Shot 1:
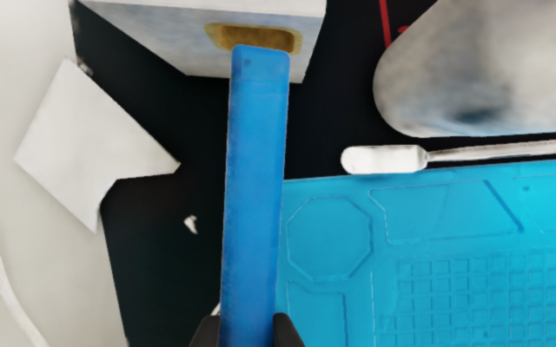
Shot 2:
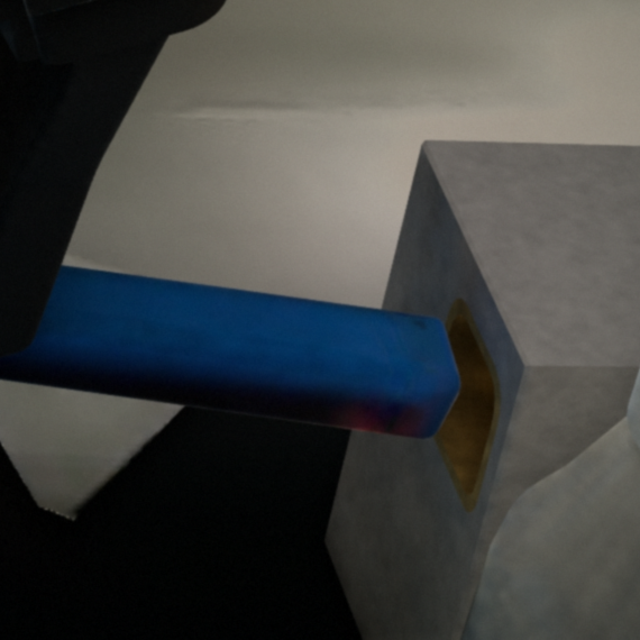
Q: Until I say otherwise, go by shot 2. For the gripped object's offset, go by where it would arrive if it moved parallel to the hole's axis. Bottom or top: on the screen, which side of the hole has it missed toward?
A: top
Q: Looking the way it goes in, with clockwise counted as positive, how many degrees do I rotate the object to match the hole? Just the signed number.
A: -7
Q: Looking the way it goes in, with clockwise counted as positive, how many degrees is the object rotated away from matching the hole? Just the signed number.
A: +7
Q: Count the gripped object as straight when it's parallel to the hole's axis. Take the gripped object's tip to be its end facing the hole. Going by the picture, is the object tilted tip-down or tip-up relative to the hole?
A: tip-down
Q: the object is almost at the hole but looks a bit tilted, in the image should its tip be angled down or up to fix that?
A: its tip should be angled up.
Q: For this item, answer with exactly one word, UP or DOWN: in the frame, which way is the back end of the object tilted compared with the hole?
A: UP
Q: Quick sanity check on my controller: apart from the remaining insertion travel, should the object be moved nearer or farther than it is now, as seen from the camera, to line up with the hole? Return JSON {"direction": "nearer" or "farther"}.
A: {"direction": "farther"}
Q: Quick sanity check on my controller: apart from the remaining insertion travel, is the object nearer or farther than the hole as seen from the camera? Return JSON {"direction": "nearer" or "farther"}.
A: {"direction": "nearer"}
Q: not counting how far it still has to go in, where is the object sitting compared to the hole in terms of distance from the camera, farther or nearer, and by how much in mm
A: nearer, 4.5 mm
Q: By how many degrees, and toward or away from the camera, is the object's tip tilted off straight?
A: 7 degrees, away from the camera.
